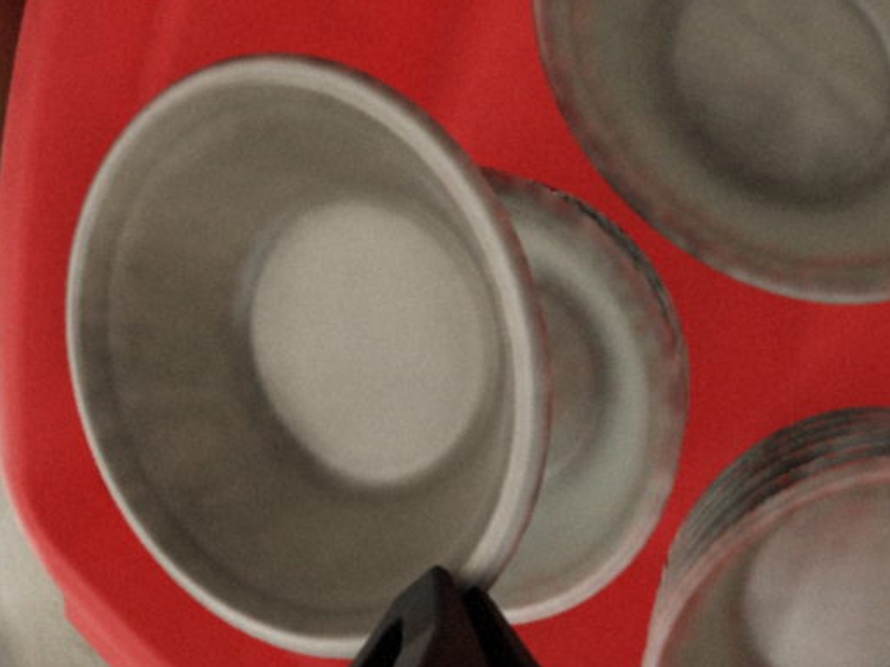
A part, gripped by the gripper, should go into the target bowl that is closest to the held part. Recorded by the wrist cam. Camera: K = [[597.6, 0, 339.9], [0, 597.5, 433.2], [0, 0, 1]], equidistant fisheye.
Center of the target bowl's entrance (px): [428, 414]
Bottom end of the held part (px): [357, 342]
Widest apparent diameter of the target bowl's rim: 445 px
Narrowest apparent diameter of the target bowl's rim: 387 px
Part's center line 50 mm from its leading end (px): [242, 376]
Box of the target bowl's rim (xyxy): [256, 180, 660, 612]
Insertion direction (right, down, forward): [0.57, -0.29, 0.77]
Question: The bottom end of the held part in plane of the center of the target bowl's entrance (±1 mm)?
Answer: No
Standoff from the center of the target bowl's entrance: 0.41 cm
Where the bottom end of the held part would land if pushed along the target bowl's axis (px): [364, 339]
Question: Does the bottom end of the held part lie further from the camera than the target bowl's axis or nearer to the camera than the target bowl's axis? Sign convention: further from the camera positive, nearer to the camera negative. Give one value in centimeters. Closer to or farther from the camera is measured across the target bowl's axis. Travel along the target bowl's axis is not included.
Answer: 1.03
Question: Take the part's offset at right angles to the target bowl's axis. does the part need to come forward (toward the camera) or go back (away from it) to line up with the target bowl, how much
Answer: forward, 10.3 mm
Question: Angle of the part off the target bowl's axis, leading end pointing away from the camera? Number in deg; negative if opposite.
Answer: 0.5
